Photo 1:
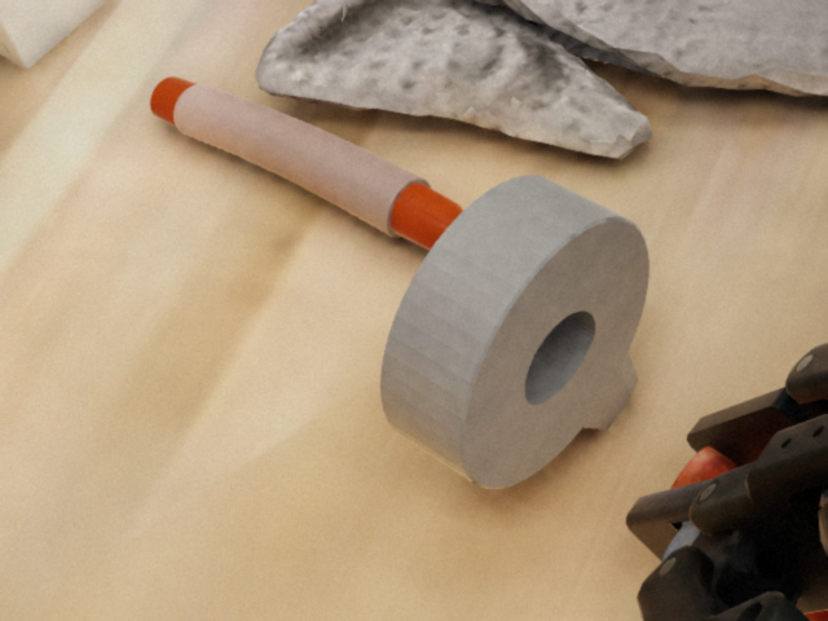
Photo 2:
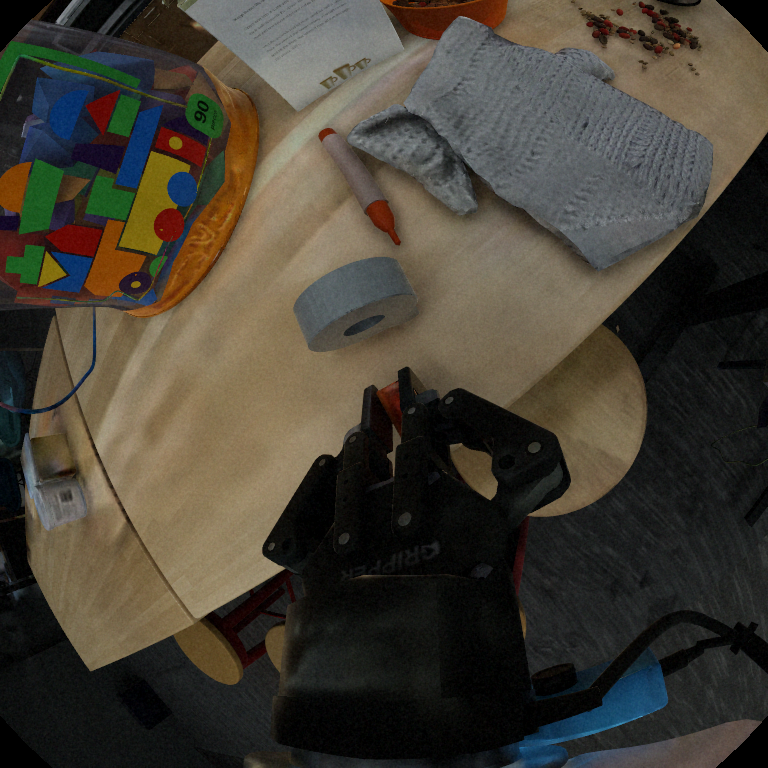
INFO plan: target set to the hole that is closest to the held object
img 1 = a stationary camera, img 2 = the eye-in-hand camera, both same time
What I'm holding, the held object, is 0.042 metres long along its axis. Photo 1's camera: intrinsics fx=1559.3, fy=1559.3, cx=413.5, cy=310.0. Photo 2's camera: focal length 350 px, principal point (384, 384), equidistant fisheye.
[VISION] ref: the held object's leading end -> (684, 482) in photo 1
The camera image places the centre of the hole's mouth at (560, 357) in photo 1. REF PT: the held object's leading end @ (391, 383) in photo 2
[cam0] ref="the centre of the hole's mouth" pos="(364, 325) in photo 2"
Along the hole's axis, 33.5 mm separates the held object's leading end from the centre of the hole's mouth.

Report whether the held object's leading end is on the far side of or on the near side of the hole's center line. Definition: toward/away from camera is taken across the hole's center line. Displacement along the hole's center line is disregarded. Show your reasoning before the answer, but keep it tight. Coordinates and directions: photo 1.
Photo 1: leading end at (684, 482), hole at (560, 357)
Photo 2: leading end at (391, 383), hole at (364, 325)
Let g be the gap along the axis, d the offset away from photo 1's camera, and s the offset downward in photo 1
s ≈ 9.5 mm
In photo 1 it looks 34.7 mm out along the axis: 0.91 g + 0.42 d - 0.01 s = 34.7
In photo 2 it looks -0.1 mm across the axis (right is positive): 0.67 d - 0.74 s = -0.1
Solving: g = 33.5 mm, d = 10.3 mm
=> far side

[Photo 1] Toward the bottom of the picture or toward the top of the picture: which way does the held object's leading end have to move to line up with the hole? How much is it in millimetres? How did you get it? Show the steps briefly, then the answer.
Leading end at (684, 482), hole at (560, 357)
Gap along the axis ≈ 33.5 mm
Pushed straight in, it lands at (555, 405)
Its miss has a component of 44.5 px toward the bottom of the picture
Scale that way ≈ 4.67 px/mm
Offset = 44.5 / 4.67 = 9.5 mm
=> up, 9.5 mm

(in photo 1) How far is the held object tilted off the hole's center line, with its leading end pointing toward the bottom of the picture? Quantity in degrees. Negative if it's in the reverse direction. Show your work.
Leading end at (684, 482)
10 mm back along its center line: (725, 509)
If it were straight, that would be at (725, 506)
The difference has a component of 2.1 px toward the bottom of the picture
At about 4.92 px/mm, that's 2.1 / 4.92 = 0.4 mm
Its back end leans asin(0.4 / 10) = 2° that way, so its leading end points toward the top of the picture
=> -2

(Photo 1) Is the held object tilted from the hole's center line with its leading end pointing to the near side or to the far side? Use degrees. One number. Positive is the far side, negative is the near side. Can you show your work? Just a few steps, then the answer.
Leading end at (684, 482)
10 mm back along its center line: (725, 509)
If it were straight, that would be at (725, 506)
The difference has a component of 1.9 px to the far side
At about 1.46 px/mm, that's 1.9 / 1.46 = 1.3 mm
Its back end leans asin(1.3 / 10) = 7° that way, so its leading end points to the near side
=> -7

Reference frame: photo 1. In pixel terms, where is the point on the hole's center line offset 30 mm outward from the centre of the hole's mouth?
(678, 425)

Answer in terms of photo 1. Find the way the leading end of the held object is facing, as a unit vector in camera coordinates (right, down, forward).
[-0.77, -0.50, 0.39]

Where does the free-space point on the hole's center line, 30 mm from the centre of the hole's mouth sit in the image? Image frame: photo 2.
(387, 375)

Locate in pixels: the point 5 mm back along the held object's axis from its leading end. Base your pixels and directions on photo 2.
(395, 391)

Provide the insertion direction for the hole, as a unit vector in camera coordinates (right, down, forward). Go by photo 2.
[-0.42, -0.90, 0.09]

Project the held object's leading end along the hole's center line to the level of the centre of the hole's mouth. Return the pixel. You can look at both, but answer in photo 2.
(366, 331)
